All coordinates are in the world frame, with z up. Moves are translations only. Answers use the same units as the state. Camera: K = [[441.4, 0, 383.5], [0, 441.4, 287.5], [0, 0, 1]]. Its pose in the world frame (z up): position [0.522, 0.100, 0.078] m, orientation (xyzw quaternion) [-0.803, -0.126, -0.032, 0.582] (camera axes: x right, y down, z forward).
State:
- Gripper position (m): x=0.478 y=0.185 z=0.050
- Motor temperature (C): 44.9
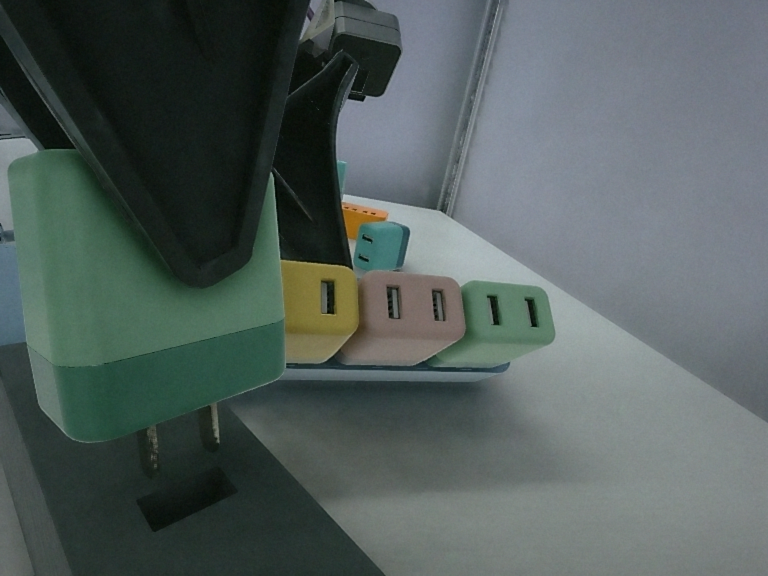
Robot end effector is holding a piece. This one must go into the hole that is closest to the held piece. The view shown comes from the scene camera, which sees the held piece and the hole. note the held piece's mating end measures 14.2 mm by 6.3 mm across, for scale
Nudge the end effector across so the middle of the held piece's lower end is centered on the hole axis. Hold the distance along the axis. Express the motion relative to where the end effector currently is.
x=0.005 y=-0.005 z=0.000
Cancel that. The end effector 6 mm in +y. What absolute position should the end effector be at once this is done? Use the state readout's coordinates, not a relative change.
x=0.478 y=0.191 z=0.050
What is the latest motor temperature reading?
44.9 C
